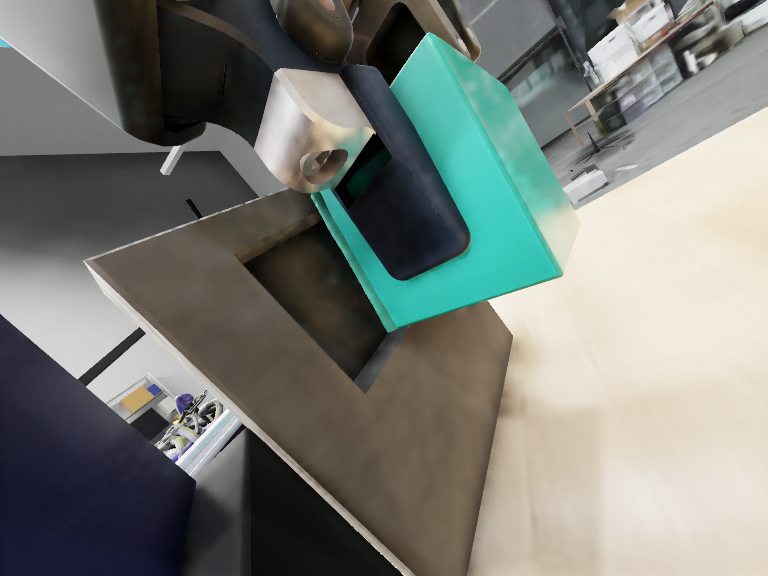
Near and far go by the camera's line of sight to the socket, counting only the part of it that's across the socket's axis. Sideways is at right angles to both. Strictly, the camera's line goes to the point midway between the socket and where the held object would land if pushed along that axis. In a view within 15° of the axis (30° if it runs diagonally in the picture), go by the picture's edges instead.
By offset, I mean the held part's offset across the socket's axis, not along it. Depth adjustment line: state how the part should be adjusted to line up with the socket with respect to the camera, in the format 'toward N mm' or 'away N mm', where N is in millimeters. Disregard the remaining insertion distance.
toward 19.8 mm

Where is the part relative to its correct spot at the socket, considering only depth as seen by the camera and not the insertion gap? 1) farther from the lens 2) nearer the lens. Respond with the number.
1

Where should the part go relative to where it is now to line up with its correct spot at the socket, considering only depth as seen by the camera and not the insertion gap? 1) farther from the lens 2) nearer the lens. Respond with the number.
2

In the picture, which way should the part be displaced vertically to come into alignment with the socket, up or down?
Down

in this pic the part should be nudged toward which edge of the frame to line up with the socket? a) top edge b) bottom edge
b

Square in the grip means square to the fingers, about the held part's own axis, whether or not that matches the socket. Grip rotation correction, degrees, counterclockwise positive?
+9.3°

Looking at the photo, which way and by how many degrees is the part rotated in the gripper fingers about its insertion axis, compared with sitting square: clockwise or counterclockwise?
clockwise, 9.3°

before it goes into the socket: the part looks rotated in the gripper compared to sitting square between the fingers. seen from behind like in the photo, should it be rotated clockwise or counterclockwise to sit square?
counterclockwise

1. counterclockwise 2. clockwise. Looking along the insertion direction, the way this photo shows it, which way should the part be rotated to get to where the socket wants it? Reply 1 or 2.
1

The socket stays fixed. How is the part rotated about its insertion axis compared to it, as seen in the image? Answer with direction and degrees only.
clockwise 12.7 degrees

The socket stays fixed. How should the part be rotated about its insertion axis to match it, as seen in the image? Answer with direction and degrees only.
counterclockwise 12.7 degrees
